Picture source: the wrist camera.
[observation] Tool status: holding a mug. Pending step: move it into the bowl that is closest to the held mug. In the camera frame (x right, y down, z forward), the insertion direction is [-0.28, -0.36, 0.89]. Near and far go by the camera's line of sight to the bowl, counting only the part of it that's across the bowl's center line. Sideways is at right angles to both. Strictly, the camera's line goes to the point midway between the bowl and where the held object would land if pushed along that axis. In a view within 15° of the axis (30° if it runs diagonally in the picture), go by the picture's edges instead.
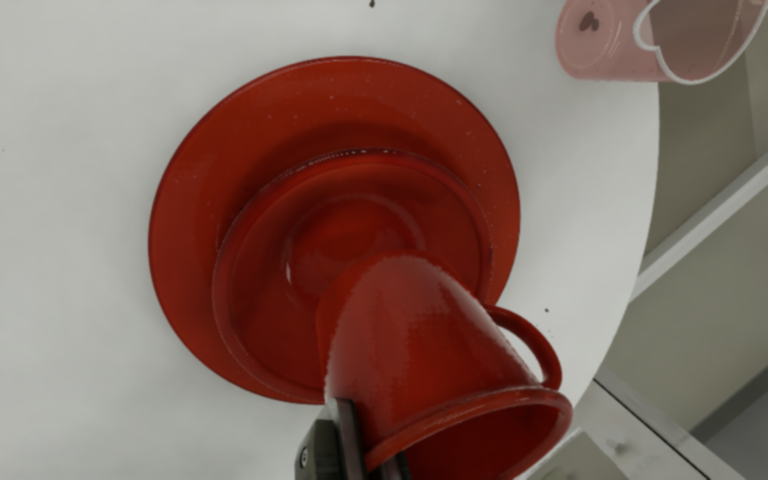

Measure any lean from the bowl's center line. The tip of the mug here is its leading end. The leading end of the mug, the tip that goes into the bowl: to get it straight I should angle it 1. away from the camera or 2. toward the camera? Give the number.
1
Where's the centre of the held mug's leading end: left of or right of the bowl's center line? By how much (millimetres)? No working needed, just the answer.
right, 6 mm
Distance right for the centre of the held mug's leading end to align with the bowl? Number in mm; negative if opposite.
-6
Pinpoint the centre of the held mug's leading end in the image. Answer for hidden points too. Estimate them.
(389, 305)
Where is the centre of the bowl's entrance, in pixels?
(370, 293)
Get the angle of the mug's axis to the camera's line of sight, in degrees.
50.0°
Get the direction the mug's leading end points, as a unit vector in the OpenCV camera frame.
[-0.28, -0.57, 0.77]
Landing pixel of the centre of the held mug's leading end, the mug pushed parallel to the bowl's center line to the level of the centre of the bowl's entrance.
(380, 289)
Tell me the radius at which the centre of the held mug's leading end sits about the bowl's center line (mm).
6 mm
